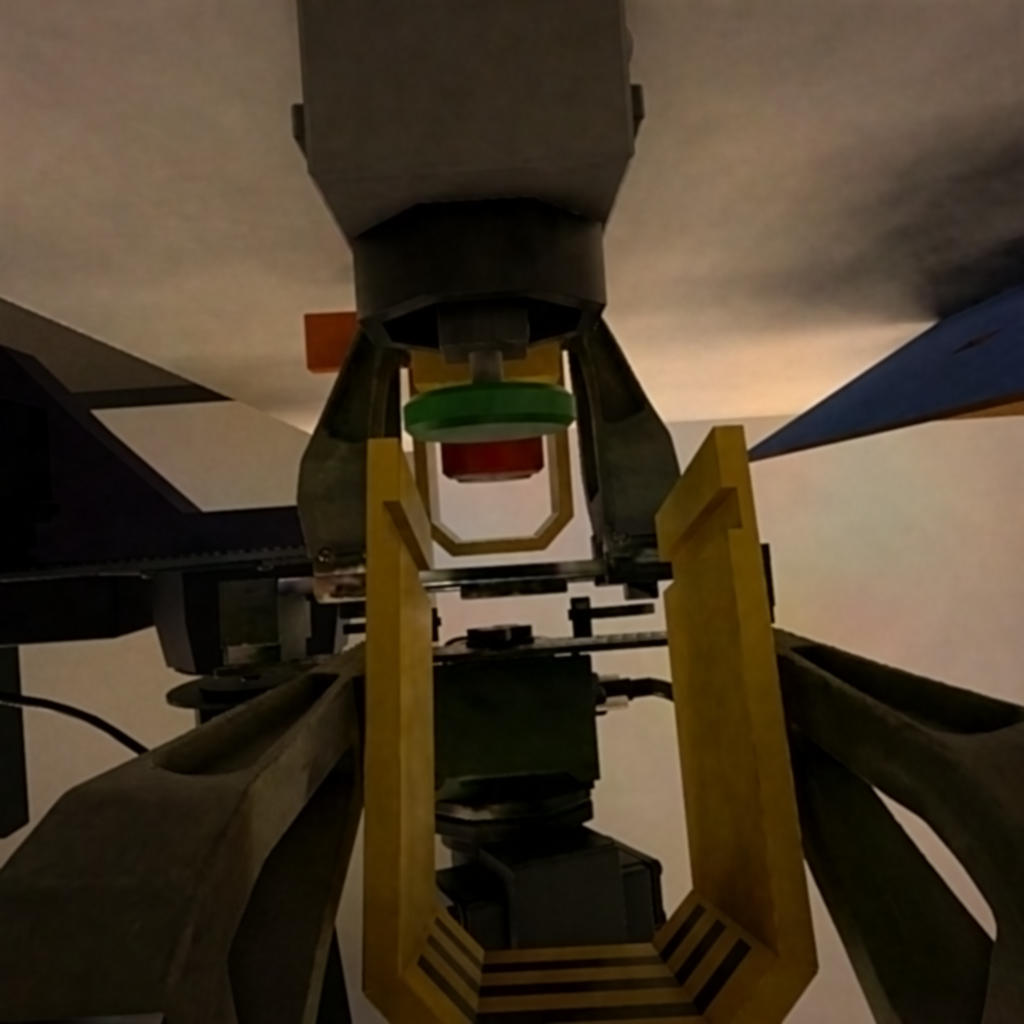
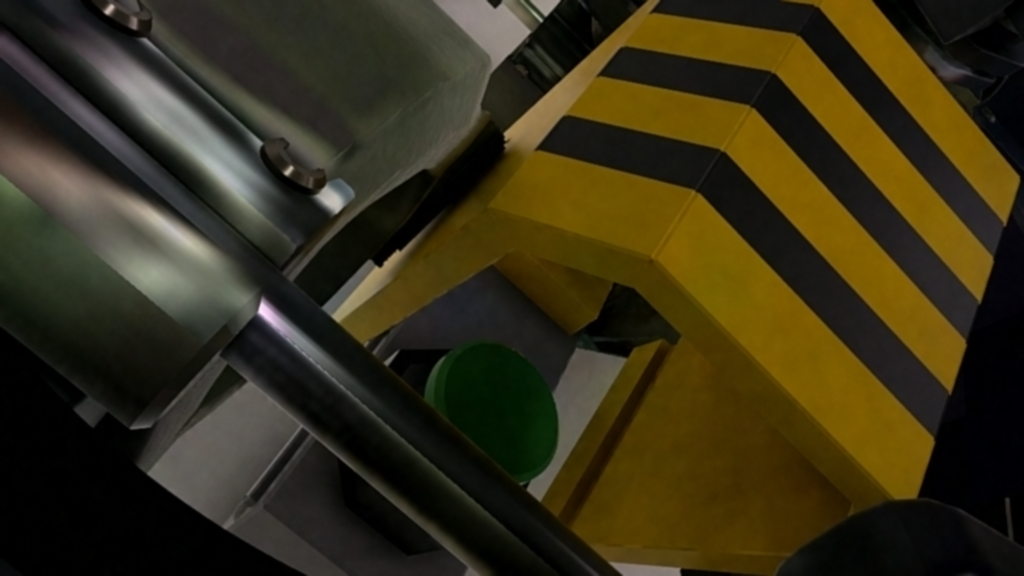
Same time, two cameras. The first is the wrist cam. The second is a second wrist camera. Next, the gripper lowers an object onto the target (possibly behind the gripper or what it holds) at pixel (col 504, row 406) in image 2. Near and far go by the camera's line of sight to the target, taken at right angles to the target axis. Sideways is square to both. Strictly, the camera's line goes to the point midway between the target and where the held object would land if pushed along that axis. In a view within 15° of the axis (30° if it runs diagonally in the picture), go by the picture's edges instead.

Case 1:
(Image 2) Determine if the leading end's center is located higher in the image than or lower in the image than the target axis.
higher
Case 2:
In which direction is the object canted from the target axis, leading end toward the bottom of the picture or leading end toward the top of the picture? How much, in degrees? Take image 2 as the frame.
7 degrees up
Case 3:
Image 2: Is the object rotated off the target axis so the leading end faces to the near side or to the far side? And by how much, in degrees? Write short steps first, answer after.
If it were straight, the object would be seen about 43° from end-on
It's seen about 28° from end-on
Its rear end leans 43 - 28 = 15° to the near side, so its leading end points to the far side
=> 15 degrees to the far side
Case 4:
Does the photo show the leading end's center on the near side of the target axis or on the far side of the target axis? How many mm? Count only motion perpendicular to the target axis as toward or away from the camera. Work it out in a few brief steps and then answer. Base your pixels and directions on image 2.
Image 2: leading end at (494, 358), target at (504, 406)
Image 1: leading end at (548, 482), target at (490, 433)
Let g be the gap along the axis, d the offset away from image 2's camera, and s the offset downward in image 2
s ≈ -9.4 mm
In image 2 it looks 3.3 mm out along the axis: 0.66 g + 0.75 d + 0.03 s = 3.3
In image 1 it looks 9.9 mm out along the axis: 0.99 g + 0.1 d - 0.04 s = 9.9
Solving: g = 10.0 mm, d = -4.0 mm
=> 4.0 mm to the near side
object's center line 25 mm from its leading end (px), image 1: (556, 616)
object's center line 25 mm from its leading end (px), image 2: (558, 333)
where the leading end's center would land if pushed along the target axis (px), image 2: (467, 376)
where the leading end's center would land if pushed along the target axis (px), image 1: (544, 429)
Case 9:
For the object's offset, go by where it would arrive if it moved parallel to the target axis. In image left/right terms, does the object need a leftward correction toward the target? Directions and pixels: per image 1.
Yes
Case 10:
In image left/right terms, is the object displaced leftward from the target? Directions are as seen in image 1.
No
